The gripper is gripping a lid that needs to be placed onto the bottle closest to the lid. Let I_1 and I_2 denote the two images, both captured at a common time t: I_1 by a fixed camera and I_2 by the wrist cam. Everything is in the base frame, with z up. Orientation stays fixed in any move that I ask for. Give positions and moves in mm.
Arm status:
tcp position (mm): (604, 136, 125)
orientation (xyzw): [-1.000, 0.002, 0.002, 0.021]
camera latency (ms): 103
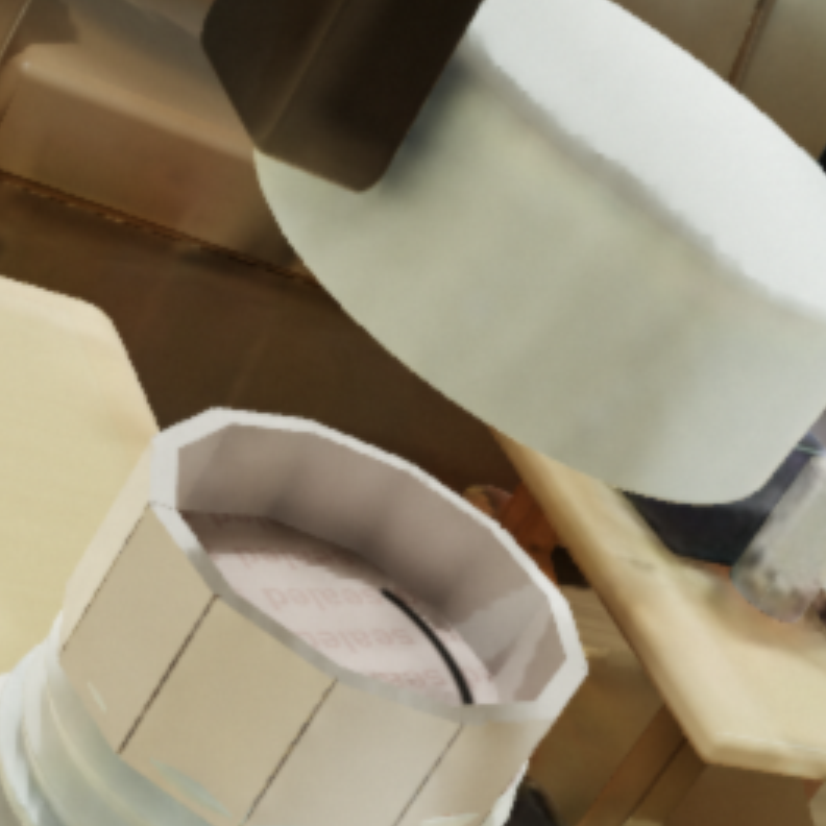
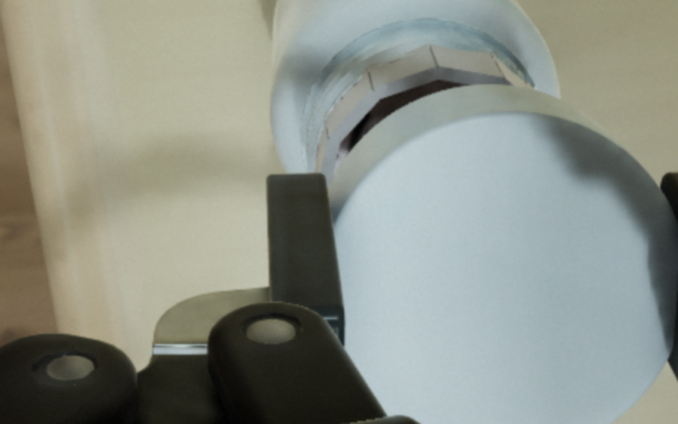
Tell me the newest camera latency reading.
103 ms
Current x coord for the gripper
604
